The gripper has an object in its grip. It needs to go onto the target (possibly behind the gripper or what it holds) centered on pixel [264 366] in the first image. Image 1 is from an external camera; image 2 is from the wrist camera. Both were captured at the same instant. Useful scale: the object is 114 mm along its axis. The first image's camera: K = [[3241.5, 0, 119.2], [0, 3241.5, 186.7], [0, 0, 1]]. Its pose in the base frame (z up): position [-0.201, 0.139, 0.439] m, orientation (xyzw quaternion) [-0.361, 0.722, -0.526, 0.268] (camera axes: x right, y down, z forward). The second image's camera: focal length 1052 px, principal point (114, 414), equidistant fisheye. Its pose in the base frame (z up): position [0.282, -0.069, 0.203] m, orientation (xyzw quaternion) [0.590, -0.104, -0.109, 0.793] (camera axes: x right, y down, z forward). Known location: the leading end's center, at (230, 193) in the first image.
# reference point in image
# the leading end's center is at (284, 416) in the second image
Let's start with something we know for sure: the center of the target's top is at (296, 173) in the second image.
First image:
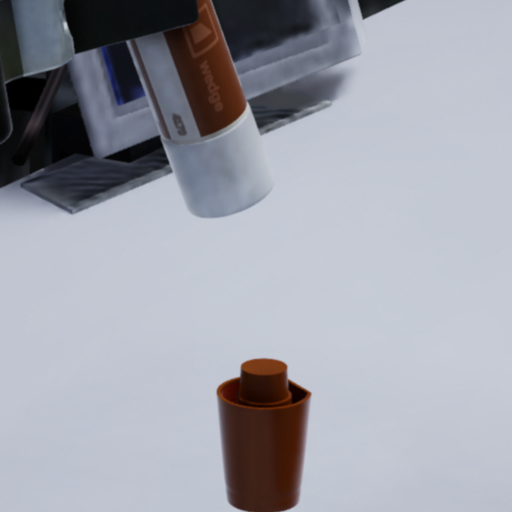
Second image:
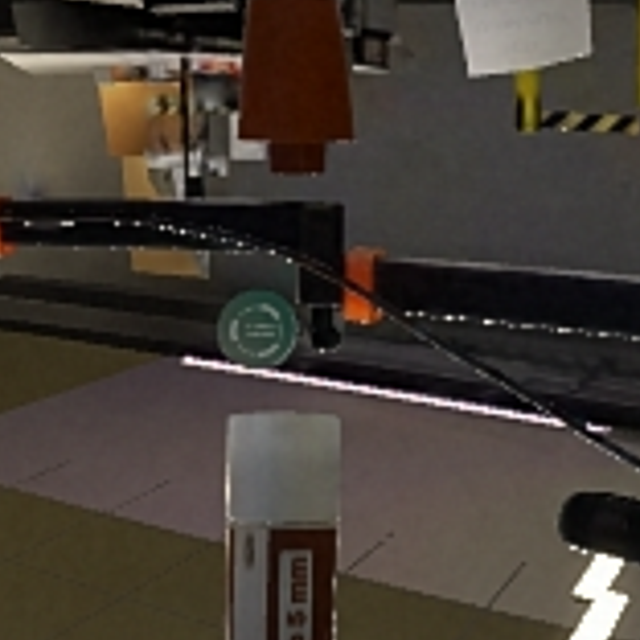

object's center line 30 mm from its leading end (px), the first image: (182, 58)
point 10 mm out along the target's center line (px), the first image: (264, 318)
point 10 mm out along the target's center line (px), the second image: (297, 235)
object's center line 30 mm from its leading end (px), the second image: (280, 606)
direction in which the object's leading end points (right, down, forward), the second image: [0.02, -1.00, 0.07]
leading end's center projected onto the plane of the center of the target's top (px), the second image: (283, 176)
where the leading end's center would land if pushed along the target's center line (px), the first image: (230, 378)

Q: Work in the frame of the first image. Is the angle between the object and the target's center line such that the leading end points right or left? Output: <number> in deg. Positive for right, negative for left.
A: +17.6

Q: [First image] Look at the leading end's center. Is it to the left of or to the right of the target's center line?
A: left

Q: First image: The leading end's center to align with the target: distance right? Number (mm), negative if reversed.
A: +7

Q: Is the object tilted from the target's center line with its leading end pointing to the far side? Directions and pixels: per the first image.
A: yes

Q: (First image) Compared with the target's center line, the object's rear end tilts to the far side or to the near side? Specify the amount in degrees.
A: near side, 11.0°

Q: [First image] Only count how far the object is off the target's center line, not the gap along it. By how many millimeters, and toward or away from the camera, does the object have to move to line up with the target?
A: 6 mm away from the camera.

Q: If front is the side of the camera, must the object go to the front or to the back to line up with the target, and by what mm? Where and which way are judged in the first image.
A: To the back, 6 mm.
